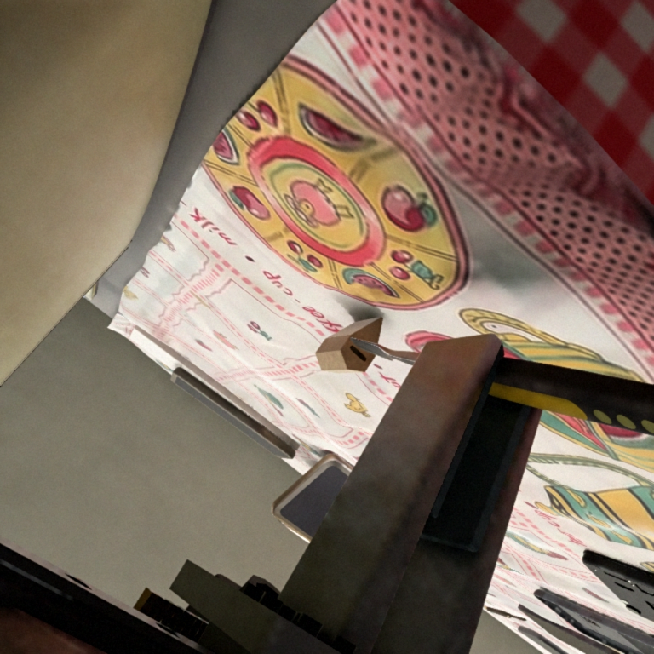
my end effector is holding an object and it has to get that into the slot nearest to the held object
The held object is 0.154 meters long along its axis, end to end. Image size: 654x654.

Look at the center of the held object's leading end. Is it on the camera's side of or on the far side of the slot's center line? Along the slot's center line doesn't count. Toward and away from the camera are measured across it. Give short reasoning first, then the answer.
Leading end at (353,343), slot at (358,353)
Gap along the axis ≈ 5.0 mm
Pushed straight in, it lands at (347,344)
Its miss has a component of 9.6 px towards the camera
Scale that way ≈ 2.33 px/mm
Offset = 9.6 / 2.33 = 4.1 mm
Answer: camera's side

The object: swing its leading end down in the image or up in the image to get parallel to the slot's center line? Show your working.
Leading end at (353,343)
50 mm back along its center line: (437,360)
If it were straight, that would be at (436,332)
The difference has a component of 28.1 px down in the image
At about 3.49 px/mm, that's 28.1 / 3.49 = 8.1 mm
Its back end leans asin(8.1 / 50) = 9° that way, so its leading end points up in the image
Answer: down
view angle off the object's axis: 29 degrees
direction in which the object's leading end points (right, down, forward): [-0.43, -0.07, 0.90]
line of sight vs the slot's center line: 29 degrees
